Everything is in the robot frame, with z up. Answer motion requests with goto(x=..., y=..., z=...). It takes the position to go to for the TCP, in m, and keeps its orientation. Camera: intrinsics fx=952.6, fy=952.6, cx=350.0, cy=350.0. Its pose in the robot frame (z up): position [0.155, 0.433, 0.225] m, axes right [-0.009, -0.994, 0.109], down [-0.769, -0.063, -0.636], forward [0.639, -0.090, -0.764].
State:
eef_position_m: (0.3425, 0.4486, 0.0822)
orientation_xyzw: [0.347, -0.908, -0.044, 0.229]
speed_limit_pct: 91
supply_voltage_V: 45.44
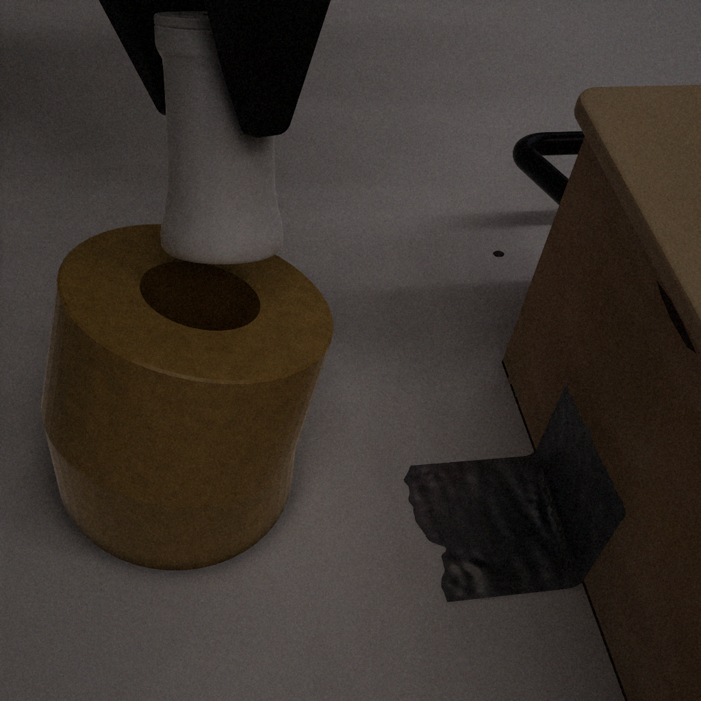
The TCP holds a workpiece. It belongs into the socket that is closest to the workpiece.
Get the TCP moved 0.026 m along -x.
goto(x=0.3165, y=0.4486, z=0.0822)
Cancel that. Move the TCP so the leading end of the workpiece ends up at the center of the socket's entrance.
goto(x=0.3367, y=0.4536, z=0.0709)
